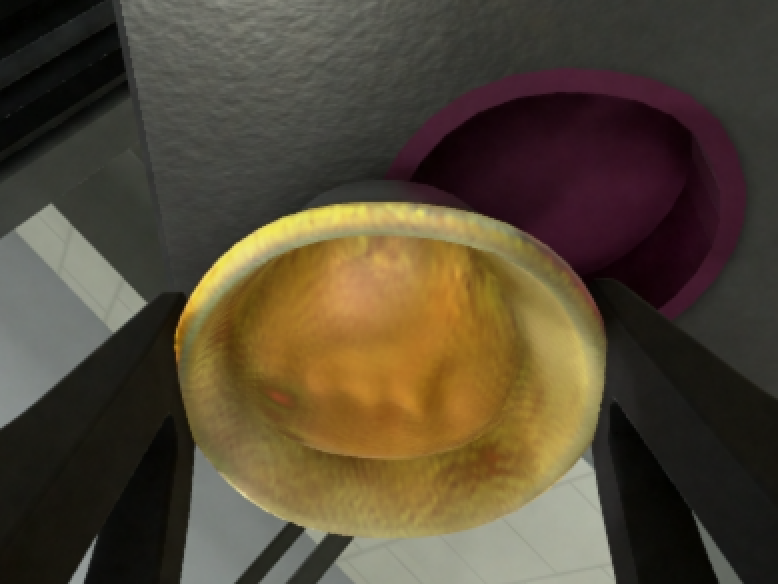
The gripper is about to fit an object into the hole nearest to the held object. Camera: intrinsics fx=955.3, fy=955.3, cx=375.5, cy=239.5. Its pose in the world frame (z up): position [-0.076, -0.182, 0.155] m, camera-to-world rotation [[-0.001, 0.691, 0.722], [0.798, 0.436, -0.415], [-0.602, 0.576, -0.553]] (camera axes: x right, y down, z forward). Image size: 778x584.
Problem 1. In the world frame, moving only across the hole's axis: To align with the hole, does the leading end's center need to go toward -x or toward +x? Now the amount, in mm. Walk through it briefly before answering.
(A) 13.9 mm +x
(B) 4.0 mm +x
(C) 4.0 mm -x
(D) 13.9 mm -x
Move to the right ≈ 23.5 mm, along [-0.16, 0.77, -0.61]
Move further from the camera ≈ -0.2 mm, along [0.98, 0.20, 0.00]
x: 23.5 × -0.16 + -0.2 × 0.98 = -4.0 mm
=> C

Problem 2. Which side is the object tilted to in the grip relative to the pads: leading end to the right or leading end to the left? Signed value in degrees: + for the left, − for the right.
0

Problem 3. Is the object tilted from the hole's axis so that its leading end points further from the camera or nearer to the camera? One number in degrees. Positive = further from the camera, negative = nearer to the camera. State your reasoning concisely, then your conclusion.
If it were straight, the object would be seen about 42° from end-on
It's seen about 36° from end-on
Its rear end leans 42 - 36 = 6° nearer to the camera, so its leading end points further from the camera
=> +6

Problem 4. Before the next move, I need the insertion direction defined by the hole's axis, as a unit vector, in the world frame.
[0.12, -0.60, -0.79]

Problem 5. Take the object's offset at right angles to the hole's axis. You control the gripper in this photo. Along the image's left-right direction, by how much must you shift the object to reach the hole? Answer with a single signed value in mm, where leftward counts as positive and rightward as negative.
-23.5 mm

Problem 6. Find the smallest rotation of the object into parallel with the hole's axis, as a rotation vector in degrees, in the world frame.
[1, 4, -3]

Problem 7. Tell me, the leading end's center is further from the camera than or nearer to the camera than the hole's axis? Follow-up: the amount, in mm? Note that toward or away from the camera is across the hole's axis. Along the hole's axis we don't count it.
0.2 mm further
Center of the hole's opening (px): (553, 234)
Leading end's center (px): (384, 275)
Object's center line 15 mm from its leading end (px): (387, 347)
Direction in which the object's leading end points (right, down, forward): [-0.02, -0.56, 0.83]
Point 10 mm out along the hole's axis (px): (565, 283)
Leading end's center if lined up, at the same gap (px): (557, 252)
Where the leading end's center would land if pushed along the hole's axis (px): (383, 256)
